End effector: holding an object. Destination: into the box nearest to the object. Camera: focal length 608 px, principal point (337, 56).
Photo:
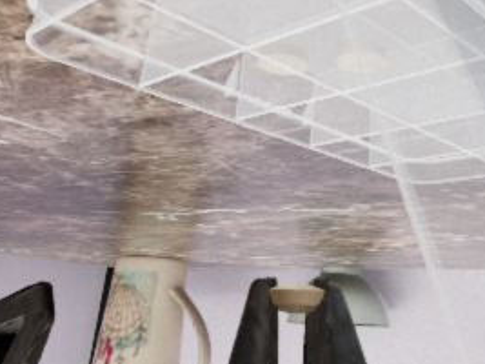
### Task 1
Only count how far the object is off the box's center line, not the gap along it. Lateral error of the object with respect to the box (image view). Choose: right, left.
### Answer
Left

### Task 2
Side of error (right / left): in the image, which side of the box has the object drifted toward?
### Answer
Left

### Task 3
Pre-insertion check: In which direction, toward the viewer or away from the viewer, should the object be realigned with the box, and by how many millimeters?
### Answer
Toward the viewer, 2.3 mm

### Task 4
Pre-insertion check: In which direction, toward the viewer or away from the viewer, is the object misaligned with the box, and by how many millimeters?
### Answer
Away from the viewer, 2.3 mm
